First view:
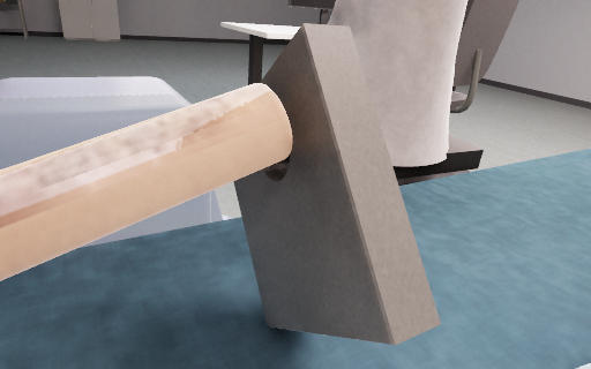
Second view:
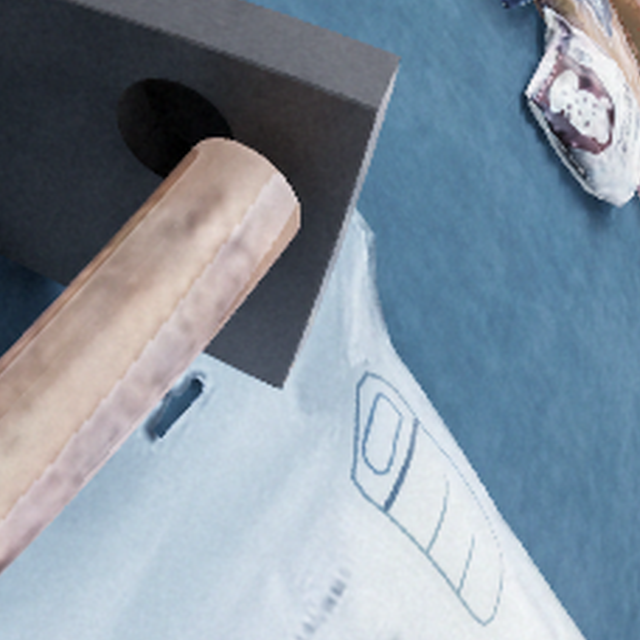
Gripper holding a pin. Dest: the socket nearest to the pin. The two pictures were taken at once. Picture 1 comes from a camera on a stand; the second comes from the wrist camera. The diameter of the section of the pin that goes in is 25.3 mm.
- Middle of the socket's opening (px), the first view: (272, 145)
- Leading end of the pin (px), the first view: (275, 119)
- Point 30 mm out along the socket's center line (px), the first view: (191, 153)
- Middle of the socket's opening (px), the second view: (174, 134)
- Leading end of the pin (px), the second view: (251, 182)
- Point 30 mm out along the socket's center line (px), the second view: (103, 232)
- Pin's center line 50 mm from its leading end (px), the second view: (81, 379)
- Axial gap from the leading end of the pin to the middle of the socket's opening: 6.4 mm
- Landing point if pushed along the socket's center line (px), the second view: (263, 162)
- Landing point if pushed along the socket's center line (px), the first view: (293, 118)

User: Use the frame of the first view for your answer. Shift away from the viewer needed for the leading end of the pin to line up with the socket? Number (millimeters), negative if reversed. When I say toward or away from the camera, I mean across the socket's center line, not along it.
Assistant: 17.4

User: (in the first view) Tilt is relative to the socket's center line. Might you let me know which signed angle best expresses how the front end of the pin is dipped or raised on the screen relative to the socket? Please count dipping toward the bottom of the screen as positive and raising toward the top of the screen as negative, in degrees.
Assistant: -15°

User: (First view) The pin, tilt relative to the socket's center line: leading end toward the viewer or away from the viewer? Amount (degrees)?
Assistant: Toward, 6°

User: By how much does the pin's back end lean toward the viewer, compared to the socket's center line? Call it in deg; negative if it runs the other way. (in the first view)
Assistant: -6

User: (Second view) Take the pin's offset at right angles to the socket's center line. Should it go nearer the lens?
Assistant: No

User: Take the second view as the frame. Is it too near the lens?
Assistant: Yes

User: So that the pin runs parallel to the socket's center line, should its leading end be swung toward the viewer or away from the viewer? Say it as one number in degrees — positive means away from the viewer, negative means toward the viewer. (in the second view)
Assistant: 15

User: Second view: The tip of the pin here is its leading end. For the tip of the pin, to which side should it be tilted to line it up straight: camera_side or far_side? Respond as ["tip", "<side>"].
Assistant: ["tip", "far_side"]
